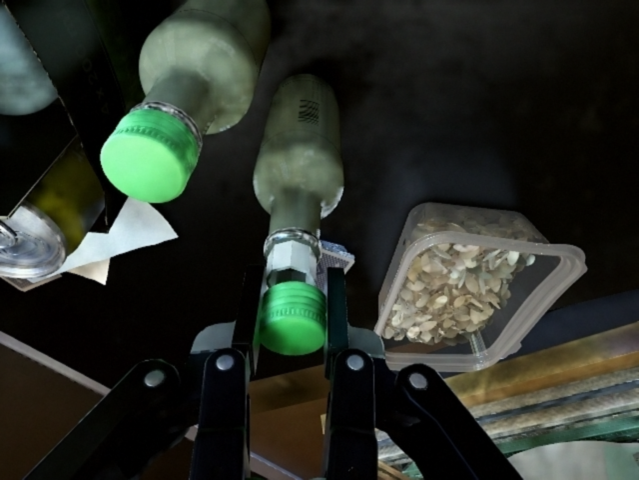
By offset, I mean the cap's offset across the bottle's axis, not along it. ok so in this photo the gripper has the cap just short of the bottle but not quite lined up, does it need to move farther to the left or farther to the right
farther to the left
